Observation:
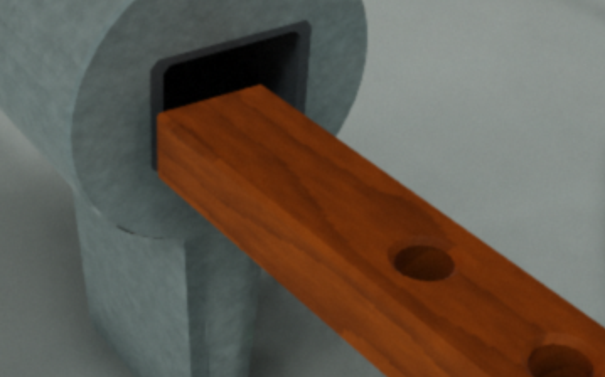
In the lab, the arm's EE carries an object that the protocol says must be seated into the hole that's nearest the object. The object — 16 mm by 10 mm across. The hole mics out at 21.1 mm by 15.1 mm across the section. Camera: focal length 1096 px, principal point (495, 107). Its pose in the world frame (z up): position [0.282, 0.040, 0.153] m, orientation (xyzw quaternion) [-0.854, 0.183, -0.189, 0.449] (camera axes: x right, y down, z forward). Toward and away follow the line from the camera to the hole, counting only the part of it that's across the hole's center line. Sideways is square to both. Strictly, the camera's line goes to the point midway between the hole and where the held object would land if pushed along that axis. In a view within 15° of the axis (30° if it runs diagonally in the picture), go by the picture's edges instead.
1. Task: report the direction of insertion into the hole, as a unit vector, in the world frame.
[-0.25, 0.97, 0.00]

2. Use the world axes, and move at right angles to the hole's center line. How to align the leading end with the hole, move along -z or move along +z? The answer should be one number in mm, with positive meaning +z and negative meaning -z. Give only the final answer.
+1.3

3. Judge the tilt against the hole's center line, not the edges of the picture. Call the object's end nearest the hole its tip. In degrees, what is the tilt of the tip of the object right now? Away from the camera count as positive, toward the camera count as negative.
+2°

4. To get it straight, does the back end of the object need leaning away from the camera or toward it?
Away from the camera

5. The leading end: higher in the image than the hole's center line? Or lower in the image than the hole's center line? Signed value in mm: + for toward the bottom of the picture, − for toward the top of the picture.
+5.4

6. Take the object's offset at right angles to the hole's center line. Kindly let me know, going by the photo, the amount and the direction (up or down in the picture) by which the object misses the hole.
Down, 5.4 mm

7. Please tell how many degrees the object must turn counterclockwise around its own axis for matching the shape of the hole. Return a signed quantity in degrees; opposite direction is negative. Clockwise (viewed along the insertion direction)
+2

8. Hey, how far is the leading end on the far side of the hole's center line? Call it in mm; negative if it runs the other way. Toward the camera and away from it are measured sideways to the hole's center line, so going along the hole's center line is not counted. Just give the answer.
-2.7

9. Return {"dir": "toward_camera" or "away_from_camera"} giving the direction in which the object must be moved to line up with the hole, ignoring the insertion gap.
{"dir": "away_from_camera"}

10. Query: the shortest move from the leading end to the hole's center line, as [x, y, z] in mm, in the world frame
[5.7, 1.5, 1.3]
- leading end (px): (209, 128)
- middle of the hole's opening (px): (233, 95)
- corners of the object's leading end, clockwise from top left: (154, 111), (262, 80), (259, 144), (155, 178)
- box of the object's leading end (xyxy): [154, 80, 262, 178]
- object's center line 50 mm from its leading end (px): (470, 333)
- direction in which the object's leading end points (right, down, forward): [-0.70, -0.42, 0.58]
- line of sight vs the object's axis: 43 degrees
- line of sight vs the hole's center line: 46 degrees
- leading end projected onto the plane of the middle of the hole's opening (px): (195, 115)
